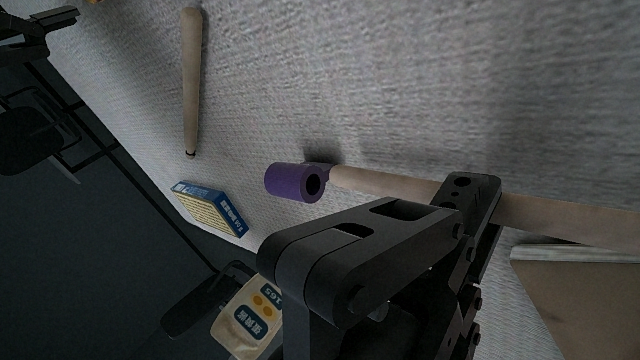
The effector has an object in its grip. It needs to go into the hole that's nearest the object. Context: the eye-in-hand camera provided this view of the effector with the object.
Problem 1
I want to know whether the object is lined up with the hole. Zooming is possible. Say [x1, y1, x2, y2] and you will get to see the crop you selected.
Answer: [280, 110, 430, 260]
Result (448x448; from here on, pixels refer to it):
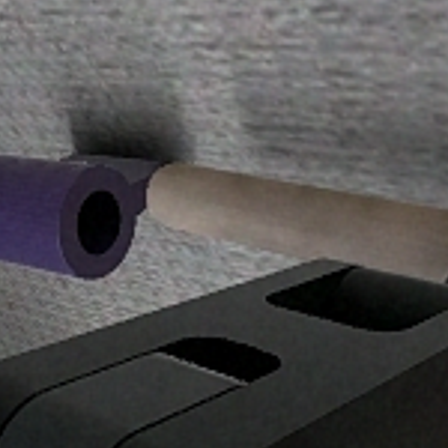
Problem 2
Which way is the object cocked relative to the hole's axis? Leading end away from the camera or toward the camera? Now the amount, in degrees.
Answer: away, 4°
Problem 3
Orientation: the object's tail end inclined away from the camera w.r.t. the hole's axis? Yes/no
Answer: no
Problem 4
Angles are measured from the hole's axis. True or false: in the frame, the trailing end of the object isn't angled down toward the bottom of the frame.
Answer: False
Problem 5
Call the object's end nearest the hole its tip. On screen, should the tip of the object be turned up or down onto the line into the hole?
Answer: down
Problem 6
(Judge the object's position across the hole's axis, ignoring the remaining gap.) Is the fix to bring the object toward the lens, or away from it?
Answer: Away from the lens, 2 mm.
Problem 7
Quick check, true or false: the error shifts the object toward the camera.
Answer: True
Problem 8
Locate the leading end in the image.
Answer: [161, 191]
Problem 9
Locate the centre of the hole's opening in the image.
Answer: [99, 222]
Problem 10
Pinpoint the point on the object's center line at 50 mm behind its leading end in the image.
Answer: [350, 227]
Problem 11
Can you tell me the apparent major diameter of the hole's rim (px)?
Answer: 66 px
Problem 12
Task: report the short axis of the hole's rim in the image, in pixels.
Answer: 44 px
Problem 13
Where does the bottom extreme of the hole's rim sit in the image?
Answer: [94, 255]
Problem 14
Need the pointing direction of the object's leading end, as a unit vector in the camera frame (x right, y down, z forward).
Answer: [-0.69, -0.15, 0.71]
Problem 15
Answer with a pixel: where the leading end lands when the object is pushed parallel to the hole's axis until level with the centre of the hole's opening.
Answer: [98, 184]
